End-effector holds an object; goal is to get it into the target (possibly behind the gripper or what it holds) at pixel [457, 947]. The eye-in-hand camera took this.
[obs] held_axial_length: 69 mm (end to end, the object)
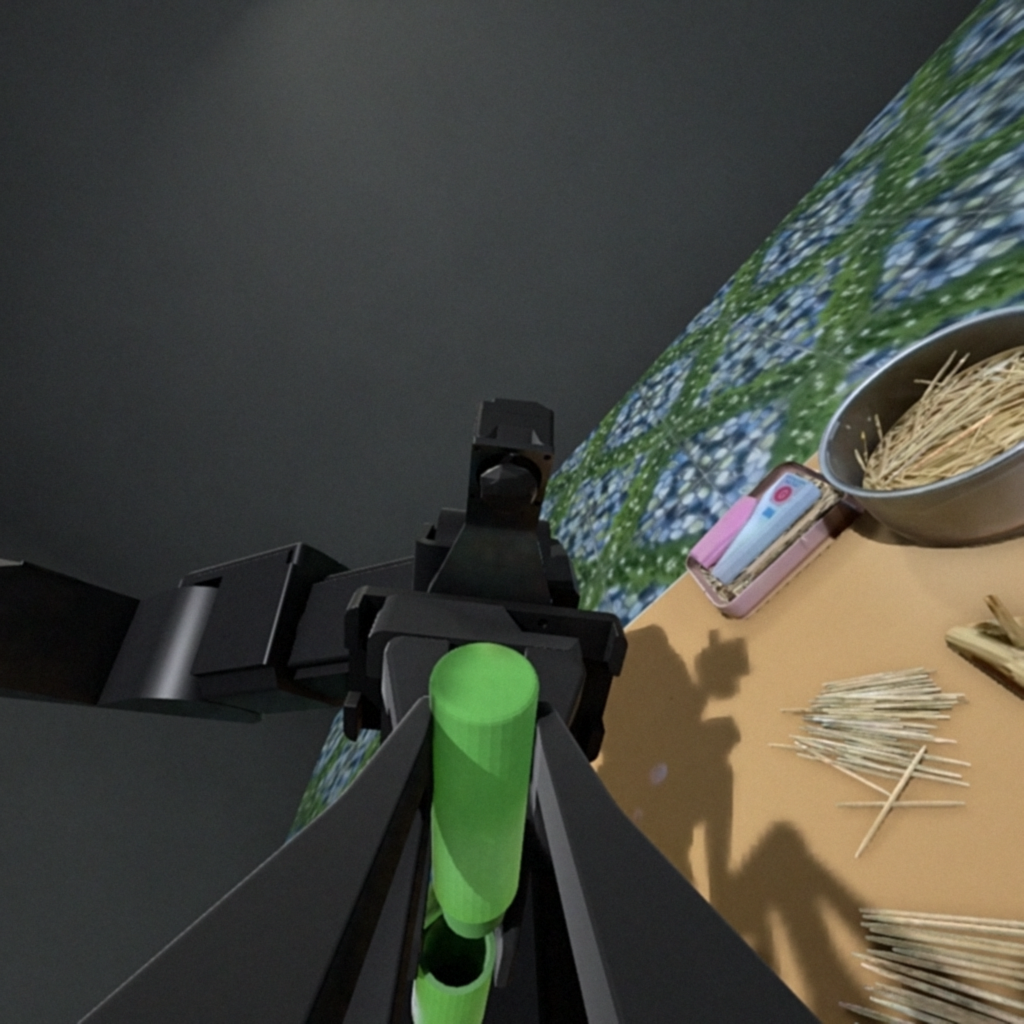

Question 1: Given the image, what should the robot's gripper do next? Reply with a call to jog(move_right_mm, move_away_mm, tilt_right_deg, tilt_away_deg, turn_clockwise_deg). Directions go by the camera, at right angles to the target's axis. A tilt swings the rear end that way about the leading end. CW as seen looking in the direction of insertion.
jog(-2.3, -0.4, 4, 4, 0)

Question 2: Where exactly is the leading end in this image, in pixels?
(474, 901)

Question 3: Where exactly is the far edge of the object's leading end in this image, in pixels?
(479, 868)

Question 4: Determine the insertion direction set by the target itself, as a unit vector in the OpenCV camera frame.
[-0.13, 0.91, 0.39]

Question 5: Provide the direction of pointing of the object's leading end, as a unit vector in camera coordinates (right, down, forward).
[-0.06, 0.89, 0.45]

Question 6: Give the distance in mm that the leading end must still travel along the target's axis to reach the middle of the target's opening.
17.5 mm

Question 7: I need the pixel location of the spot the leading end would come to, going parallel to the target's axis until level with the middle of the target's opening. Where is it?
(466, 947)

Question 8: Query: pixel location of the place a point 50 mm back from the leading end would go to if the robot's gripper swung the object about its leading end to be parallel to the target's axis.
(502, 739)

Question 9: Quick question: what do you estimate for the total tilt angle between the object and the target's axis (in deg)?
5.7°
